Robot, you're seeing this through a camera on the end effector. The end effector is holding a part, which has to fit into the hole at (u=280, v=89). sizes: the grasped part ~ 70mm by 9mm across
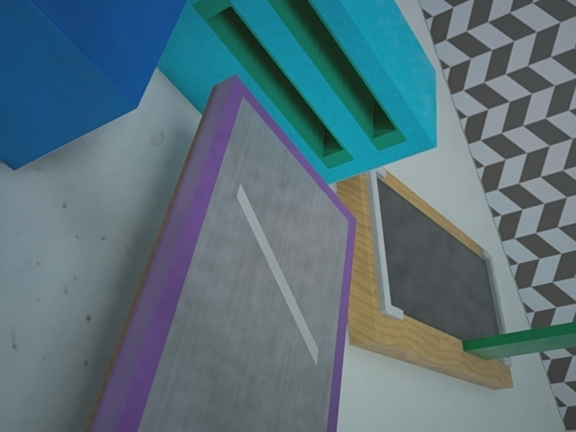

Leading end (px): [290, 158]
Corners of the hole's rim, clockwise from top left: [206, 19], [230, 5], [343, 149], [321, 158]
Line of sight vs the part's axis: 43 degrees
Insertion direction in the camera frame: [0.14, -0.76, 0.63]
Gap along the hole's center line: 32 mm
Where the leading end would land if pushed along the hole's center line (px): [303, 94]
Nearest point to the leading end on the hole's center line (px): [266, 153]
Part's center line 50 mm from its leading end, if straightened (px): [266, 286]

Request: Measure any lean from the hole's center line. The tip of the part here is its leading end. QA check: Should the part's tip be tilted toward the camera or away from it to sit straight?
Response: The tip should be tilted 3° toward the camera.

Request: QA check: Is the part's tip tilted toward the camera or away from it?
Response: The tip is tilted 3° away from the camera.

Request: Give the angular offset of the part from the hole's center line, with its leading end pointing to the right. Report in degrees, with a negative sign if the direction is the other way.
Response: +1
